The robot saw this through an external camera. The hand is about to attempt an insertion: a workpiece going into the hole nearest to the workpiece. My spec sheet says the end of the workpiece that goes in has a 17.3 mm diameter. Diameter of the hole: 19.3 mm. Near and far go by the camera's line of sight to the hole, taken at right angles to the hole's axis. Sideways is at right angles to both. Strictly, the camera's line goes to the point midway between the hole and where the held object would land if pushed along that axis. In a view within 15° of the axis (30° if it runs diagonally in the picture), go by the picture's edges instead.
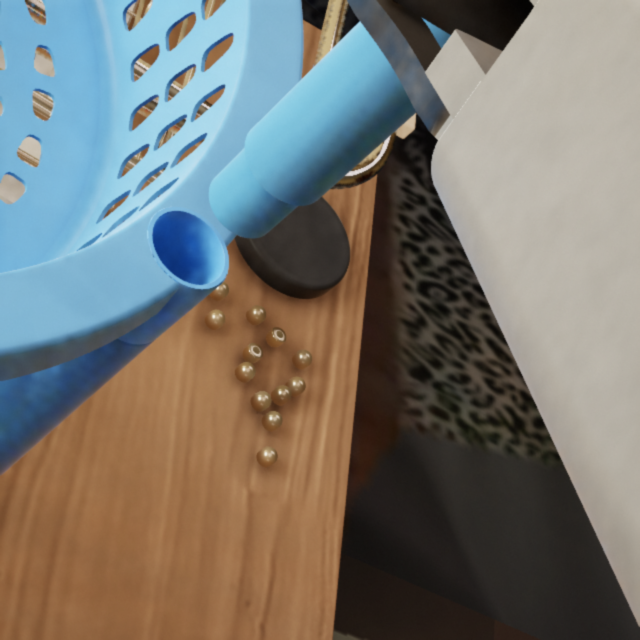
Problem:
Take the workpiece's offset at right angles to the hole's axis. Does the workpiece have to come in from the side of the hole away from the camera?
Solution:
No
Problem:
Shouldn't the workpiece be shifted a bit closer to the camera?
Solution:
No
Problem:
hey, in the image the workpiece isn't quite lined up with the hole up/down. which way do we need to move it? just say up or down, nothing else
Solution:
up
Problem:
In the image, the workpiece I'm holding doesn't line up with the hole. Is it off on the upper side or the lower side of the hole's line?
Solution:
lower
